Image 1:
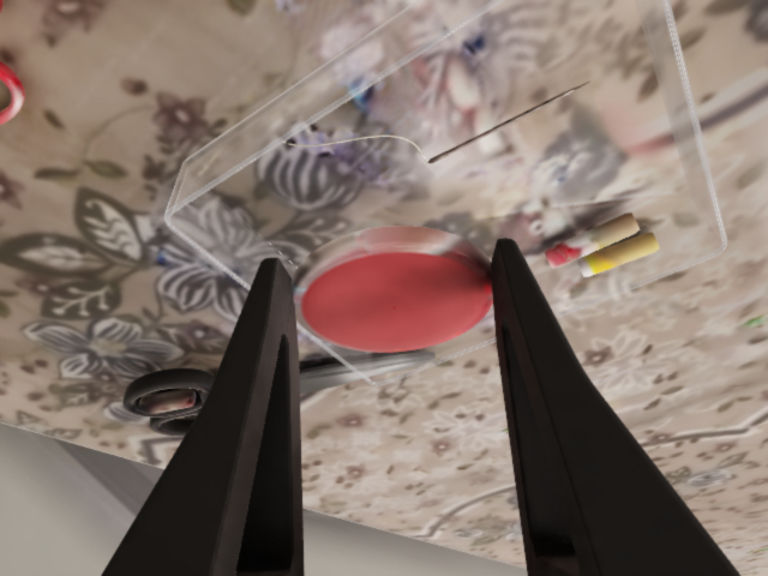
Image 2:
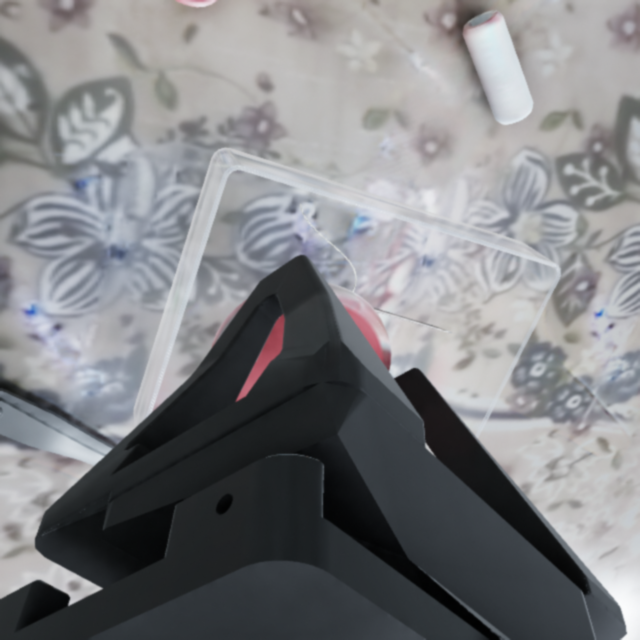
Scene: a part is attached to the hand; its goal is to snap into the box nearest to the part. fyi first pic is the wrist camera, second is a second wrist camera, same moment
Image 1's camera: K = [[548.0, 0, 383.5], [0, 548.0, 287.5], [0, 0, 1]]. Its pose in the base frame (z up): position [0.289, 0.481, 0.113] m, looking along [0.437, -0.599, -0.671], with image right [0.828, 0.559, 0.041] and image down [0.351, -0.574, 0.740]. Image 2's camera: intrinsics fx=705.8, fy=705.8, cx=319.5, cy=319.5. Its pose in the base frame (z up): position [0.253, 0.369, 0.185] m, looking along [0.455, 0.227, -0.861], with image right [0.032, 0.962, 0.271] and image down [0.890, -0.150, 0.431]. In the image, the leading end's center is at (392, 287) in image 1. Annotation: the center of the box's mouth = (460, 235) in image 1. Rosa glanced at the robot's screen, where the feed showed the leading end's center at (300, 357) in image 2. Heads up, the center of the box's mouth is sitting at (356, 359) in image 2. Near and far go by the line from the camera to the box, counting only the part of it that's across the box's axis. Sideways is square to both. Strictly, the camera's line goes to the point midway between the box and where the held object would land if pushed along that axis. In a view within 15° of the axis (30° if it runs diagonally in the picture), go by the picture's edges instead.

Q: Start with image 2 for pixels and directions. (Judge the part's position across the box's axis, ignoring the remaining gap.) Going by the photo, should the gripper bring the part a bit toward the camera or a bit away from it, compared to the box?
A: A bit away from the camera, 13.8 mm.

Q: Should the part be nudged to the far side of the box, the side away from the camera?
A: Yes

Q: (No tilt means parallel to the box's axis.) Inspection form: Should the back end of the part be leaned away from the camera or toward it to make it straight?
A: The back end should be leaned 2.4° toward the camera.

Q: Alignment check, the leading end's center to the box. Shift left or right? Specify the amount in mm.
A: Right, 13.0 mm

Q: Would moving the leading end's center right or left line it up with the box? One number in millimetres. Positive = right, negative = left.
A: 13.0

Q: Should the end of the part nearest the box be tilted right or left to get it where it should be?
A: left

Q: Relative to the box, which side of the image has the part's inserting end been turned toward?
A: Right
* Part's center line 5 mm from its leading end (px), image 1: (394, 305)
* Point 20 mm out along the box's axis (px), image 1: (473, 301)
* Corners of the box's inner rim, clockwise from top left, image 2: (230, 165), (562, 268), (445, 496), (137, 454)
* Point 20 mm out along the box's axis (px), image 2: (380, 396)
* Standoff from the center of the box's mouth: 5.9 mm
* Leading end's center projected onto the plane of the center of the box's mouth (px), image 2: (294, 347)
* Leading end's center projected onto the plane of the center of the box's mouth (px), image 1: (391, 269)
